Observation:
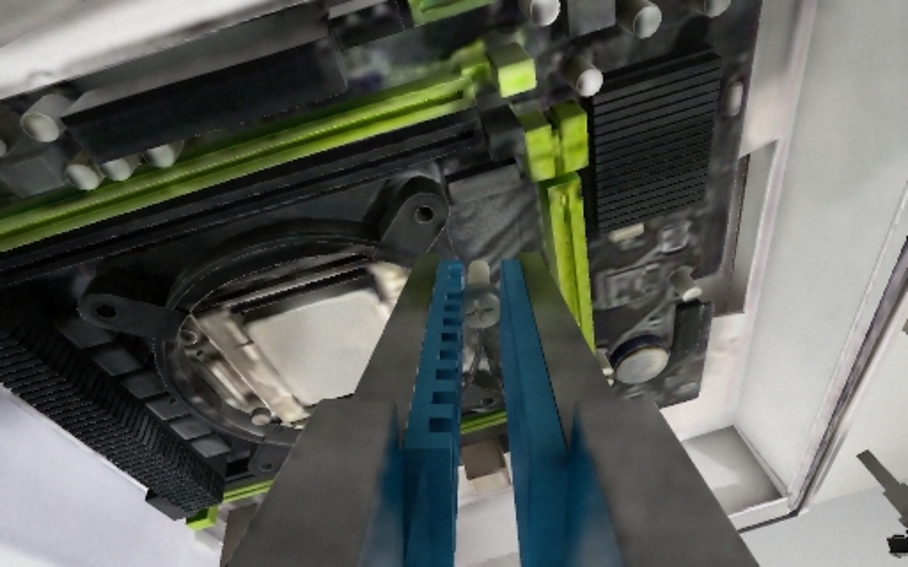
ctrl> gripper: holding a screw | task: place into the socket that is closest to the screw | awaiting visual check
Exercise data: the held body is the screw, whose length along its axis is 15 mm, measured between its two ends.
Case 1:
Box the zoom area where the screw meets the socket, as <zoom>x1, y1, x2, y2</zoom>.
<zoom>350, 130, 610, 390</zoom>
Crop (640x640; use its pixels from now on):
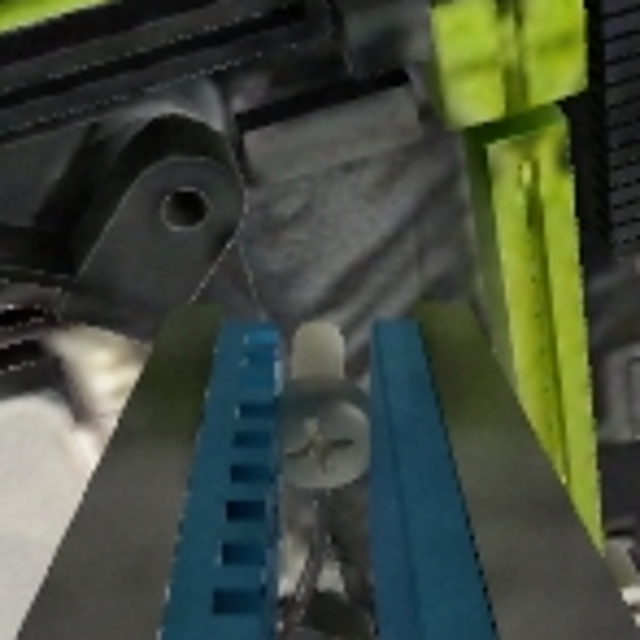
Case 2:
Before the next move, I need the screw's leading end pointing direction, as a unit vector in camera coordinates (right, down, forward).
[0.04, -0.51, 0.86]
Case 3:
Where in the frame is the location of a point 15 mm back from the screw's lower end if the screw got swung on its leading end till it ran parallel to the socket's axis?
[362, 472]
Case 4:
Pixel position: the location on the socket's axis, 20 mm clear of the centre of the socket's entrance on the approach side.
[216, 342]
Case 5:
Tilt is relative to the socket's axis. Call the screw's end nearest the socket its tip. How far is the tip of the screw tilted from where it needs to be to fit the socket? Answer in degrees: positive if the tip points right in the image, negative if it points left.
+9°
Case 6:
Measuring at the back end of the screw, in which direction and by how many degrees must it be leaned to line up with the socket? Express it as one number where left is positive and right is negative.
-9°
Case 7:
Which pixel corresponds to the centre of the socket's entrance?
[185, 210]
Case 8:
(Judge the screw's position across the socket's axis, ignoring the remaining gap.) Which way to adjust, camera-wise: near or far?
Far.
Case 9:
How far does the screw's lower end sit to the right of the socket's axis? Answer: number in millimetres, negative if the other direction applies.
+7.9
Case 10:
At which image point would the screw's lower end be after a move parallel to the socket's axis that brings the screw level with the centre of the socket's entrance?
[264, 179]
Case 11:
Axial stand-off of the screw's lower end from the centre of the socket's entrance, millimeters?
24.2 mm
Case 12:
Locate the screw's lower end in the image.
[318, 340]
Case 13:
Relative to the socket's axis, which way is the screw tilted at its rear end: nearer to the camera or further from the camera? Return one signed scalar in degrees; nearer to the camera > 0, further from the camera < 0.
+12
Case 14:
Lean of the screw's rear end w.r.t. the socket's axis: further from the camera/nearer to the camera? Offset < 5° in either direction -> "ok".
nearer
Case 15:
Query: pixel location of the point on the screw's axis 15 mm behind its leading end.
[319, 446]
